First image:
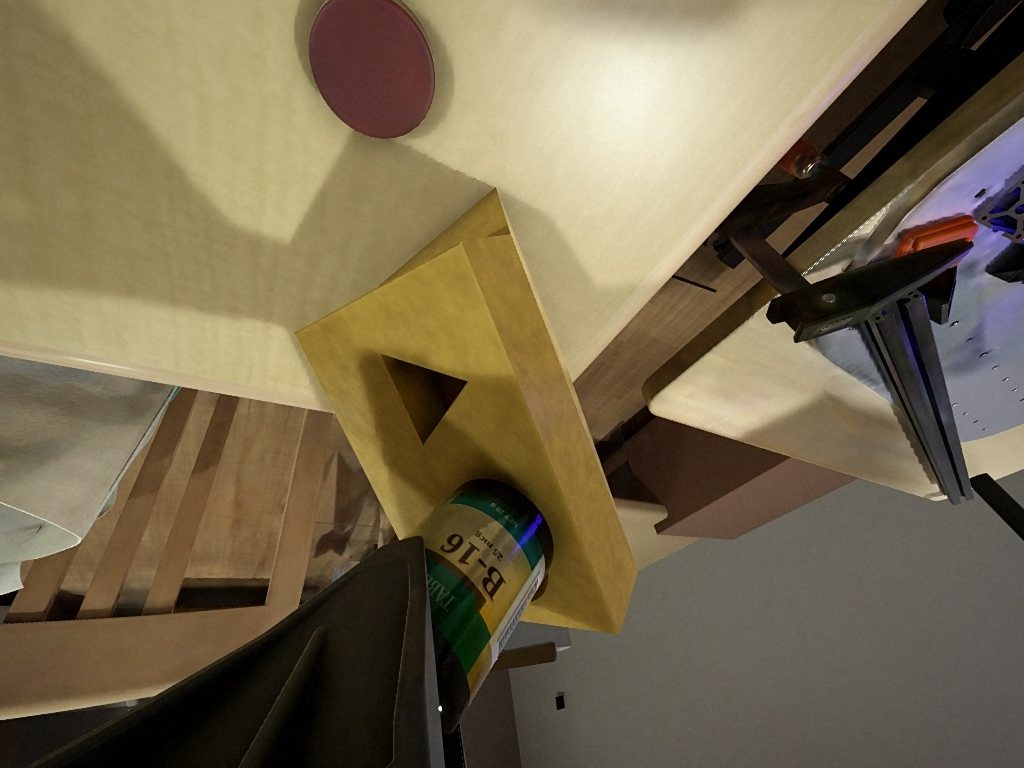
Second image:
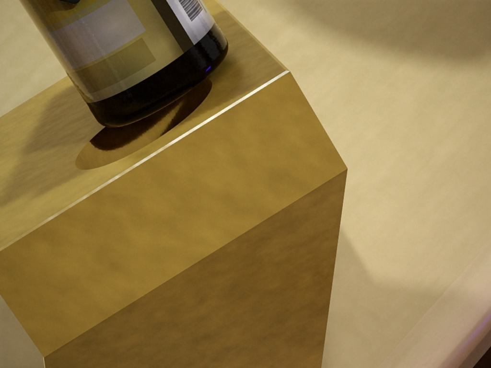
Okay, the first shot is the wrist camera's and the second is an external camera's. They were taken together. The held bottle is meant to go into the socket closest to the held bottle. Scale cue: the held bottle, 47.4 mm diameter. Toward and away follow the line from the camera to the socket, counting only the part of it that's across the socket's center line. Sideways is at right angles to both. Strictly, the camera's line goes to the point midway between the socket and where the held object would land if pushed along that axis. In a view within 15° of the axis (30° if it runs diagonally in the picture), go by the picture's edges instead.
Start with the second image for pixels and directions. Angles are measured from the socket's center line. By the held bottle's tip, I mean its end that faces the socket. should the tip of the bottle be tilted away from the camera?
yes
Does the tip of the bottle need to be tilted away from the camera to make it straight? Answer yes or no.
yes
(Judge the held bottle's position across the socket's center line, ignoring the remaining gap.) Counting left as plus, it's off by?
-12 mm
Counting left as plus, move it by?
12 mm
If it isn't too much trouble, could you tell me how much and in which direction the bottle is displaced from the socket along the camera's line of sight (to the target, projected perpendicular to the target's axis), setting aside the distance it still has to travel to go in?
16 mm away from the camera
